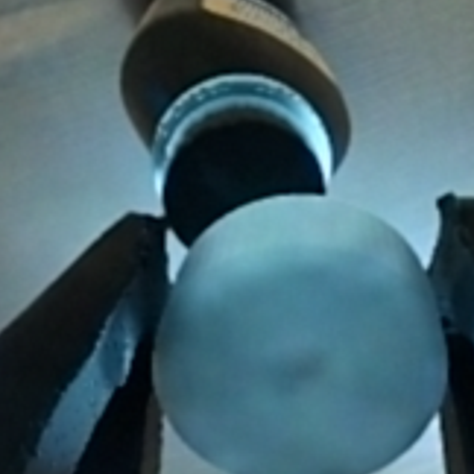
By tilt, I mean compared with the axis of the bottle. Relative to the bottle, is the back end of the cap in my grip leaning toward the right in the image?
No
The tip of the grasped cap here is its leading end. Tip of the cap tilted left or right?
Right
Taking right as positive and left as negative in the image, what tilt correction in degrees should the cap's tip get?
-6°
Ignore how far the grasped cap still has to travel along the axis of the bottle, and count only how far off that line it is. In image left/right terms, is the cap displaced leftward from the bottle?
No
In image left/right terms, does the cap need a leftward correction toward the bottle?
Yes
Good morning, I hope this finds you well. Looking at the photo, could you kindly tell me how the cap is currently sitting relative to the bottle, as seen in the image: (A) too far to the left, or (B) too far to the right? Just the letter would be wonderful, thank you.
B
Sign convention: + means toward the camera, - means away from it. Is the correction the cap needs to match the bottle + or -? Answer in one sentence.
The correction is +.
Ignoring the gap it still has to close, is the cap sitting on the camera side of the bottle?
No
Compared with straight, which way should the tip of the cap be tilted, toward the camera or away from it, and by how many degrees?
Toward the camera, 4°
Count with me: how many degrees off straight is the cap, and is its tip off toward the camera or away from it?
4 degrees, away from the camera.
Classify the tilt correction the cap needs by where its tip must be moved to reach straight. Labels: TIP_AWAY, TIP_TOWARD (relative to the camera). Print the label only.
TIP_TOWARD
